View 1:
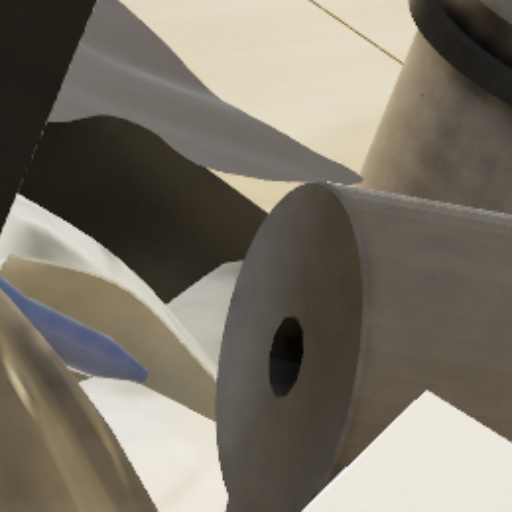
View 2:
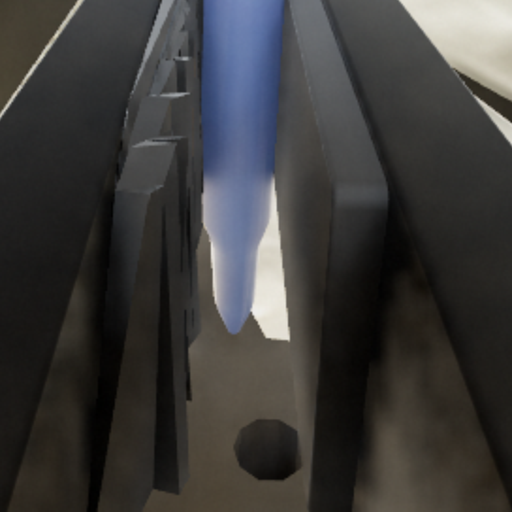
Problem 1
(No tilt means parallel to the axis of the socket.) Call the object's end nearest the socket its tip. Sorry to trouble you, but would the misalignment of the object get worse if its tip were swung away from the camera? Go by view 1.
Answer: Yes
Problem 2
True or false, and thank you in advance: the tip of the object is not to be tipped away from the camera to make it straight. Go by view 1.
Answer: True
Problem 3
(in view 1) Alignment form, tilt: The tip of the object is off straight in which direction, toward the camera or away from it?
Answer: The tip is off straight by 7° away from the camera.
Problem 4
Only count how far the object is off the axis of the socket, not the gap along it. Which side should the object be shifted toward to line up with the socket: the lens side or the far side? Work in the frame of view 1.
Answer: the far side
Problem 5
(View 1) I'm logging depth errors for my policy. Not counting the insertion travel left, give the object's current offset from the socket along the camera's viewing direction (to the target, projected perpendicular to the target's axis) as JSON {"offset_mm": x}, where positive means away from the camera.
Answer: {"offset_mm": -3.5}
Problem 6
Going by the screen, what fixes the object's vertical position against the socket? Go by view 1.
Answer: Bring it higher
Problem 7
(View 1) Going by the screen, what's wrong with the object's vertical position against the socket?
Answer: It's low
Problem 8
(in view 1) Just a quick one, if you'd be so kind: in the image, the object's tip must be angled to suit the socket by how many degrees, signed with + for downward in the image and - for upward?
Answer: -13°
